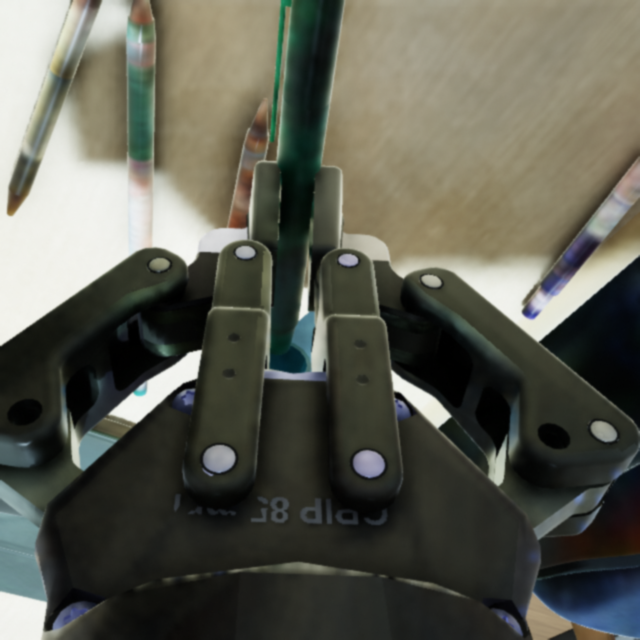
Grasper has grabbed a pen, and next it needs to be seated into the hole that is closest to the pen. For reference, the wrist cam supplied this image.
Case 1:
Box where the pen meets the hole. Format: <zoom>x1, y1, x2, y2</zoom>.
<zoom>190, 270, 360, 440</zoom>
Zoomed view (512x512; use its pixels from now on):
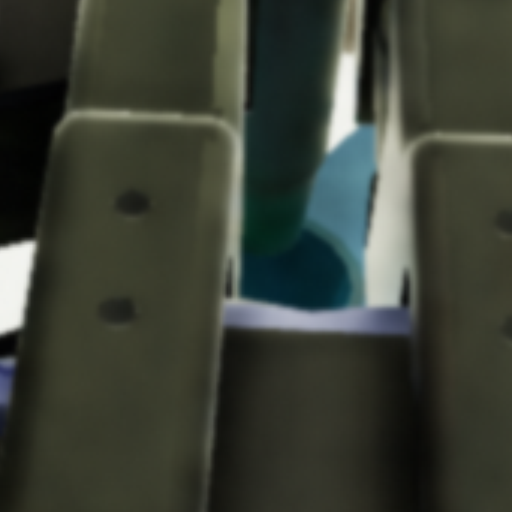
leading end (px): (263, 226)
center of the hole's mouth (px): (279, 275)
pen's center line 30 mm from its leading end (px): (285, 43)
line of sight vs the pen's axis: 39.6°
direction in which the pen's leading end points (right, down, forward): [-0.12, 0.66, 0.74]
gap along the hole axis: 4 mm
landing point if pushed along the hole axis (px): (256, 247)
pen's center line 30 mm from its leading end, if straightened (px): (328, 35)
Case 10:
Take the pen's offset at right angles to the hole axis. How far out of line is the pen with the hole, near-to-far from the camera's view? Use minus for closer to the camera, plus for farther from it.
+3 mm
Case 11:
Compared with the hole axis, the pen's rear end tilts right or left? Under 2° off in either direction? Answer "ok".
left
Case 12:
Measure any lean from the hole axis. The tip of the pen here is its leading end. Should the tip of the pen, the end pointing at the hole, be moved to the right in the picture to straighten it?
No
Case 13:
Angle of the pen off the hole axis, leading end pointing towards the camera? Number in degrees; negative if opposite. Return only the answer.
-5.7
